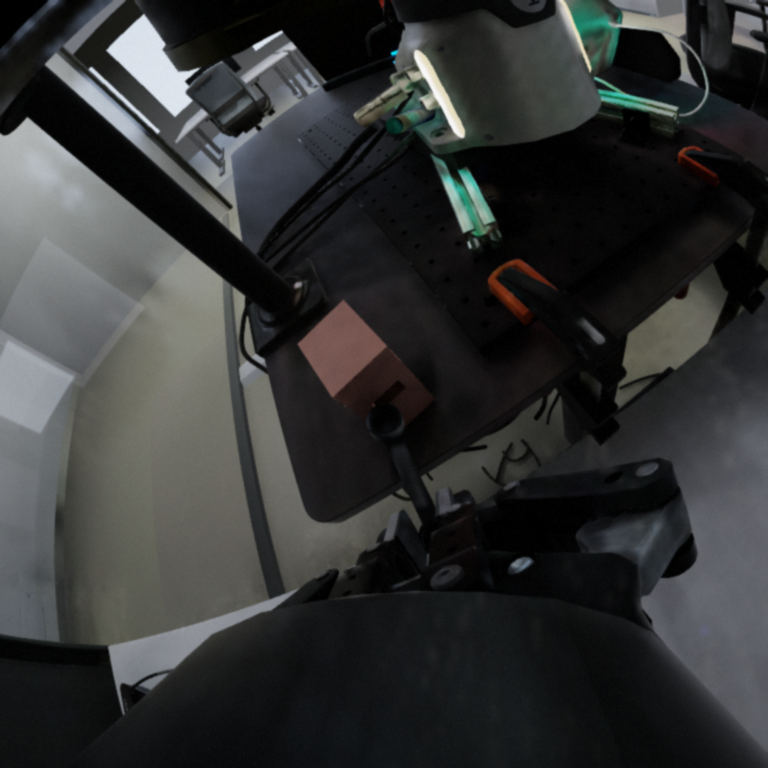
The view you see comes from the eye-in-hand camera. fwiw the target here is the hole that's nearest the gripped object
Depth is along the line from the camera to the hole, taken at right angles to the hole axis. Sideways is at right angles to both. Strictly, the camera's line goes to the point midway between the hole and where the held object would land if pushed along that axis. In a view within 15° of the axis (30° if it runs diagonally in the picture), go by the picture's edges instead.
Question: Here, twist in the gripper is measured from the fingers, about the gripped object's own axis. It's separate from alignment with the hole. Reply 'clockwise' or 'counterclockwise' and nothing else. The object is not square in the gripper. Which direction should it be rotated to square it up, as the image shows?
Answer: counterclockwise

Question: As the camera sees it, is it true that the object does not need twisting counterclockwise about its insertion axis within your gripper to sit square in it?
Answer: No

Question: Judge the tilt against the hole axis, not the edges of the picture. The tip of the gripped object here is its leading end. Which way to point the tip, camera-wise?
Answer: Away from the camera.

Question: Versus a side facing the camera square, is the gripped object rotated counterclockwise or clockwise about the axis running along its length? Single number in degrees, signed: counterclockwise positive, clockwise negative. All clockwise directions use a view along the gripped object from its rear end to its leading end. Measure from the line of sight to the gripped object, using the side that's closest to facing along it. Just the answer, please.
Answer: -1

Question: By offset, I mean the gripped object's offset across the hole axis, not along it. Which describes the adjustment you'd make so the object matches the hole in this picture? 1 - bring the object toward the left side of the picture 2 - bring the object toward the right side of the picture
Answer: 2

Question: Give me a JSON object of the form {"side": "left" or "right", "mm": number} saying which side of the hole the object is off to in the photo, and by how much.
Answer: {"side": "left", "mm": 8.6}

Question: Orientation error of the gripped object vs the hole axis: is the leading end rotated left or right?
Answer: Right

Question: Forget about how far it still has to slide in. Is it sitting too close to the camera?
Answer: Yes

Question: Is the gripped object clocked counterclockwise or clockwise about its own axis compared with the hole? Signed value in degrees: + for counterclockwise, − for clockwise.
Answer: -17
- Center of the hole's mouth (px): (388, 396)
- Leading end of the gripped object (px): (378, 408)
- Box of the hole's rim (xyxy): [371, 379, 406, 411]
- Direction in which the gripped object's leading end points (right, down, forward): [-0.38, -0.75, 0.54]
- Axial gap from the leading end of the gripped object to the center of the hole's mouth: 8.0 mm
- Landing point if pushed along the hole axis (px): (371, 399)
